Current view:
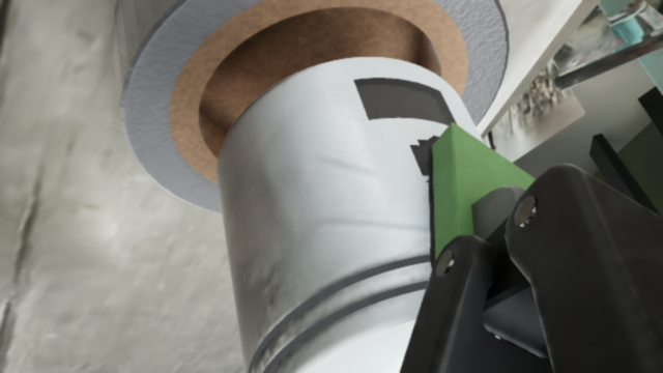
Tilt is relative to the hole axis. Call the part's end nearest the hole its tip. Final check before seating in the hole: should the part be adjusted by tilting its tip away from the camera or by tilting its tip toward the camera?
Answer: It should be adjusted by tilting its tip 8° toward the camera.
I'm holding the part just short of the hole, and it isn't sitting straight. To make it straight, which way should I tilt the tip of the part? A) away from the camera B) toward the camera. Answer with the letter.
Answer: B
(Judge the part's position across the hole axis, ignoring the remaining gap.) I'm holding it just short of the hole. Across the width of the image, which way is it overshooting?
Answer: To the right.
